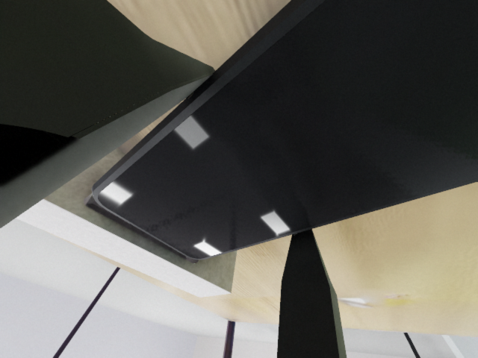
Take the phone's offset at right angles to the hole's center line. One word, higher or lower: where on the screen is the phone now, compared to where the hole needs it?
lower

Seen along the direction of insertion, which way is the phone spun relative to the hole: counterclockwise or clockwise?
It's spun counterclockwise.

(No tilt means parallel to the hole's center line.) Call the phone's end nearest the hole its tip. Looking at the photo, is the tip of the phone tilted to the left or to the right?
To the left.

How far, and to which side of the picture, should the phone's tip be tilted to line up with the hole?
7° to the right

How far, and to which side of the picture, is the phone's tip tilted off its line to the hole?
7° to the left

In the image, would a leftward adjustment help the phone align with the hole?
No

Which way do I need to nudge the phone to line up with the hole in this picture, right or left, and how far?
Right, 1.6 mm

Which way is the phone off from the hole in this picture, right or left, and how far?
Left, 1.6 mm
